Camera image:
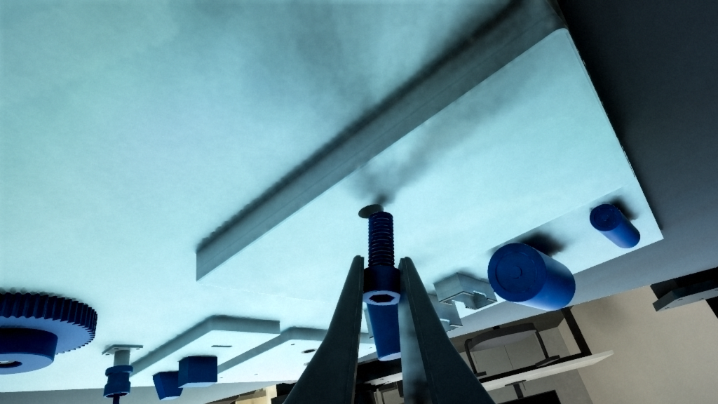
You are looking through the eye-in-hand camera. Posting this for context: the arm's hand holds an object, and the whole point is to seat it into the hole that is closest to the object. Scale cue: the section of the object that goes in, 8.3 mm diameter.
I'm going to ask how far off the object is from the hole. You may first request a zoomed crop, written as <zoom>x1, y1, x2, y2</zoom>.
<zoom>310, 130, 470, 290</zoom>
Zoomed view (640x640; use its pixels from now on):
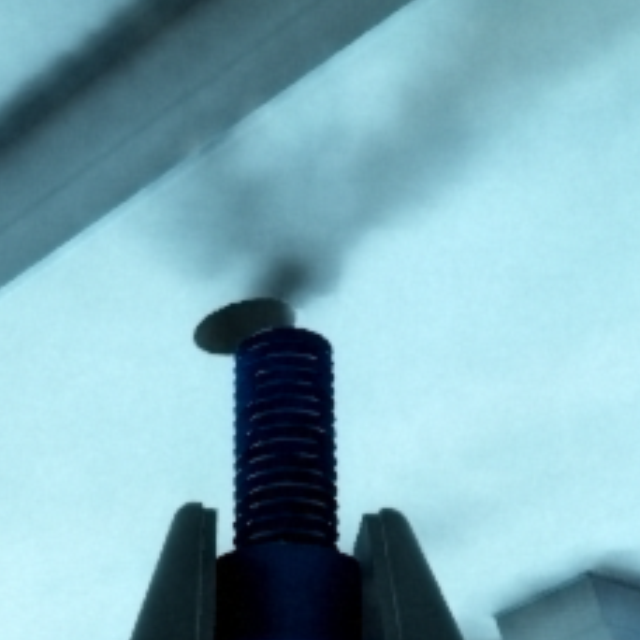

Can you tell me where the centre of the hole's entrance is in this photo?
[245, 328]

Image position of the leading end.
[283, 349]

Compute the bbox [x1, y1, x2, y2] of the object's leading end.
[233, 323, 333, 375]

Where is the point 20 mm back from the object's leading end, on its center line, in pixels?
[284, 570]

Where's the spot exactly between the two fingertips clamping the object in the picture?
[280, 527]

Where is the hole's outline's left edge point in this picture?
[195, 341]

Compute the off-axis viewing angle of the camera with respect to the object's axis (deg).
58°

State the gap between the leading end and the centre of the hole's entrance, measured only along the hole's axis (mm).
4 mm

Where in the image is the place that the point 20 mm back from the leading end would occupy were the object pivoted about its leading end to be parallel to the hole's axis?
[343, 569]

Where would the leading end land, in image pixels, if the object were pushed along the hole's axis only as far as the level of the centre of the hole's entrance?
[272, 307]

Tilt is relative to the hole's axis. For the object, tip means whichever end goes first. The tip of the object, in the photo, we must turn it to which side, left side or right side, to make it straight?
left

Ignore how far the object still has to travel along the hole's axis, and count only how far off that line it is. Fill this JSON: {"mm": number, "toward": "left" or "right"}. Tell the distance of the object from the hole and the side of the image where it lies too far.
{"mm": 3, "toward": "right"}

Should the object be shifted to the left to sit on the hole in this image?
Yes

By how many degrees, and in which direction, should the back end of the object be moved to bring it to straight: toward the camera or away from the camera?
4°, away from the camera

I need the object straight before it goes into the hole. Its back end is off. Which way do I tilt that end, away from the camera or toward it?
Away from the camera.

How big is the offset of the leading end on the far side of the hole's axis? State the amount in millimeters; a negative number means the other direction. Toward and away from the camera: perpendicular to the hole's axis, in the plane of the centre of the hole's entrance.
-2
